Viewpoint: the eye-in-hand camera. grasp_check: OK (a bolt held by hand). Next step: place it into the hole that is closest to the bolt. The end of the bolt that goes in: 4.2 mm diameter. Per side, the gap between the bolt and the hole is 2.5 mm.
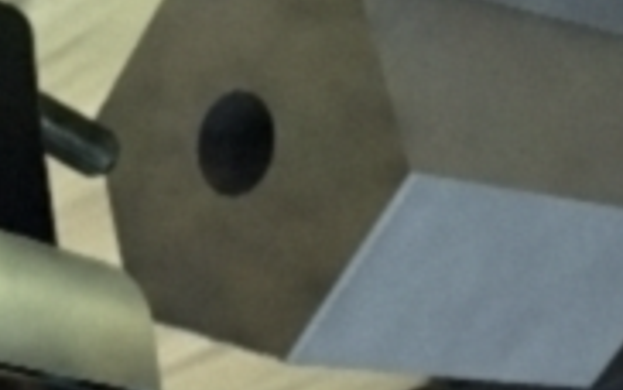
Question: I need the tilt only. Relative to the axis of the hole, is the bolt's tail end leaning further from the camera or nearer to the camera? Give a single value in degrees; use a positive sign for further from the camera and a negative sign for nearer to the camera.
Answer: +12
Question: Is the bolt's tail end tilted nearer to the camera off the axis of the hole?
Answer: no
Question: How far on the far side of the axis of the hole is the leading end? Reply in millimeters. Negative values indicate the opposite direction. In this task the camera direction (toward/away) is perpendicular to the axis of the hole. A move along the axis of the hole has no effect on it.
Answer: -1.1
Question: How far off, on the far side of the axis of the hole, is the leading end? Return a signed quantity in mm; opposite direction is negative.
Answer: -1.1
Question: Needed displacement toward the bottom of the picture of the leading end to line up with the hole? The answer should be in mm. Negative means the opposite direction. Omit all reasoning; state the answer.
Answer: -3.0
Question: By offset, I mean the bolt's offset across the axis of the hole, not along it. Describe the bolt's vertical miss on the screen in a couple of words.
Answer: Too far down
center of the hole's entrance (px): [235, 143]
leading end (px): [108, 158]
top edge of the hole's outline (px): [243, 89]
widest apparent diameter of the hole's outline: 108 px
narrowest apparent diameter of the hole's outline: 76 px
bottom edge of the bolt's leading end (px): [97, 182]
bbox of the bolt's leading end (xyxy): [92, 135, 125, 182]
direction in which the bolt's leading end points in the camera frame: [0.83, 0.46, 0.32]
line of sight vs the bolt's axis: 63°
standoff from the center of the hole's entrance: 14.6 mm
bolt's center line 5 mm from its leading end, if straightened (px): [60, 151]
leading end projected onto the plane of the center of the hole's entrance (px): [238, 179]
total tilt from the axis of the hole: 22°
